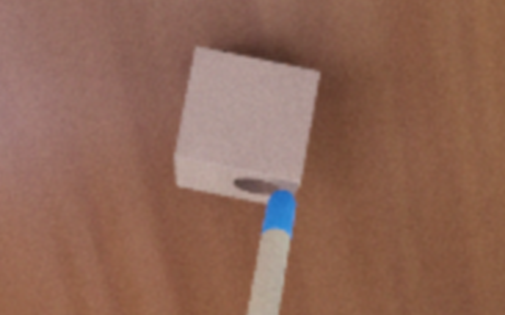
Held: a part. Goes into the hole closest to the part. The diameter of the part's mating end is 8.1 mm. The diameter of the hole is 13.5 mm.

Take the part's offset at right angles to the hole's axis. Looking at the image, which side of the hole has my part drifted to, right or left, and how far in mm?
Right, 7.7 mm

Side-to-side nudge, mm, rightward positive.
-7.7 mm

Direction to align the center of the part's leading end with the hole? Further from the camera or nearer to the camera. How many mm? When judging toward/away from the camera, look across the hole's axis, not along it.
Unclear from this view: somewhere between 6.0 mm nearer and 5.0 mm further. I'd look again from closer, or from another side.

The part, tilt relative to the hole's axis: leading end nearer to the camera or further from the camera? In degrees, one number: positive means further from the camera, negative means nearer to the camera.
24

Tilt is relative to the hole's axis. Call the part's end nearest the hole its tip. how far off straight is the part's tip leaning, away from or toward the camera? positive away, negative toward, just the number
+24°
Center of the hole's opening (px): (256,186)
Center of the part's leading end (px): (283,196)
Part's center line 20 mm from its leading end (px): (273,253)
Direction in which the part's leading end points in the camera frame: [0.15, -0.85, 0.50]
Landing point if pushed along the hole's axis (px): (283,191)
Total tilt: 24°
